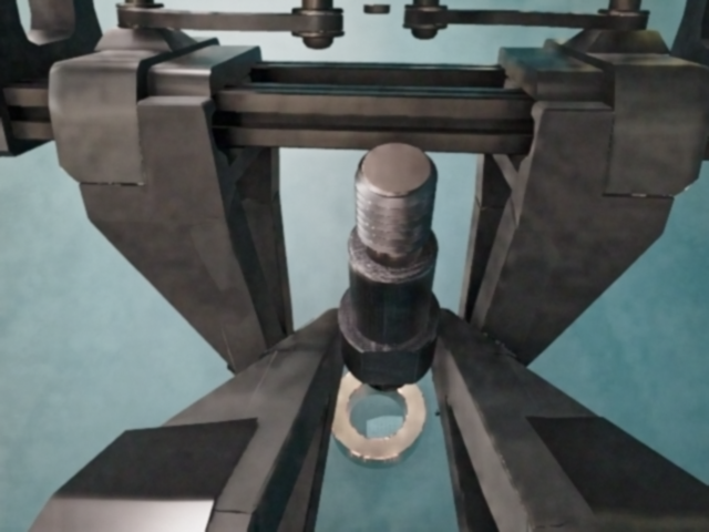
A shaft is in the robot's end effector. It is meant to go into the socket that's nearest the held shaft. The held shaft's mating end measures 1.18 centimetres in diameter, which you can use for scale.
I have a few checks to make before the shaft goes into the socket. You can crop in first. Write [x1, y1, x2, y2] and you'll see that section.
[300, 270, 550, 520]
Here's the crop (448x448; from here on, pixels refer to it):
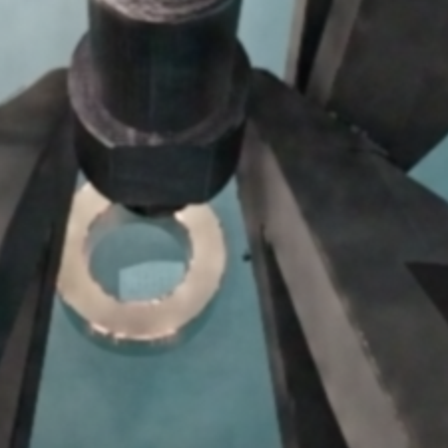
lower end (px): [153, 179]
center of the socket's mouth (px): [137, 249]
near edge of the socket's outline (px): [137, 303]
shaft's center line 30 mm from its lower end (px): [159, 56]
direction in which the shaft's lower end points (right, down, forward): [0.02, 0.57, 0.82]
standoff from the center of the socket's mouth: 20.5 mm
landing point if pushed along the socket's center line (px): [152, 234]
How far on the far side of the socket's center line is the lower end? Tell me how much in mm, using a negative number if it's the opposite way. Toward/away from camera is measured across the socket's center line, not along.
2.2
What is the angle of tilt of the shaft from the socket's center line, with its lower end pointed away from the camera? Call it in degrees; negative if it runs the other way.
-2
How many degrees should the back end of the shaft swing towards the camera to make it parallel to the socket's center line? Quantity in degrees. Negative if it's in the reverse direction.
2
